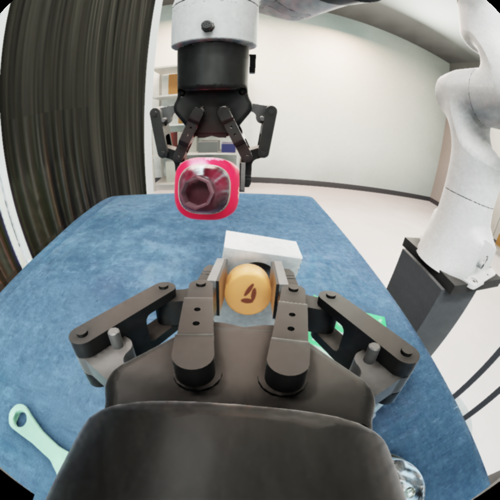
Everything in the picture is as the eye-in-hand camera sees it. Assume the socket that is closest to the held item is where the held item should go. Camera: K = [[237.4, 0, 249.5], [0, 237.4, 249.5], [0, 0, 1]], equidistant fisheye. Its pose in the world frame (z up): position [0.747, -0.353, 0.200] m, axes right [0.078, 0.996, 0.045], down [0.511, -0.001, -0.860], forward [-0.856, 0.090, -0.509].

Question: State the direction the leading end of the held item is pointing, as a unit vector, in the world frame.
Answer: [-0.96, 0.07, -0.27]
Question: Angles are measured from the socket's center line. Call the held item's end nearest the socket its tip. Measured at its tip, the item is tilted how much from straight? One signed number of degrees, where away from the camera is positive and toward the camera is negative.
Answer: +16°
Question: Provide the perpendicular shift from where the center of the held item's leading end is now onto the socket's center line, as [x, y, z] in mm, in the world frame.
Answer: [0.3, 5.6, -1.7]
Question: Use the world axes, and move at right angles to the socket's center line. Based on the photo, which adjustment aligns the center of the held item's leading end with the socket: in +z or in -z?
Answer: -z
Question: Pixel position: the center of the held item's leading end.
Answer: (247, 284)
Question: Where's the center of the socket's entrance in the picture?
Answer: (255, 280)
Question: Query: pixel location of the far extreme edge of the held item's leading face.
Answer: (249, 303)
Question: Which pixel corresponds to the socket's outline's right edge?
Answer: (277, 279)
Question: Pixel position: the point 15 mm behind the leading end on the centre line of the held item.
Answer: (248, 293)
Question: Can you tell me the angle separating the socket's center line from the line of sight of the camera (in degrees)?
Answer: 38°
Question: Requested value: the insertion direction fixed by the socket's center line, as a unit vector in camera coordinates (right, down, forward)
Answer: [-0.03, -0.51, 0.86]
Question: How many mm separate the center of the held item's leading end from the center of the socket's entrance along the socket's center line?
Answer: 6.4 mm
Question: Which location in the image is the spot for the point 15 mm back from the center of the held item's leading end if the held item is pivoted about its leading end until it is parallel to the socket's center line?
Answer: (248, 298)
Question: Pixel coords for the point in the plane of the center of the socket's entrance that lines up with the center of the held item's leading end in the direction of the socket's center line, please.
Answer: (247, 278)
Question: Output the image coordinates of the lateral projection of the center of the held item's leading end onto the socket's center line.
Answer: (255, 286)
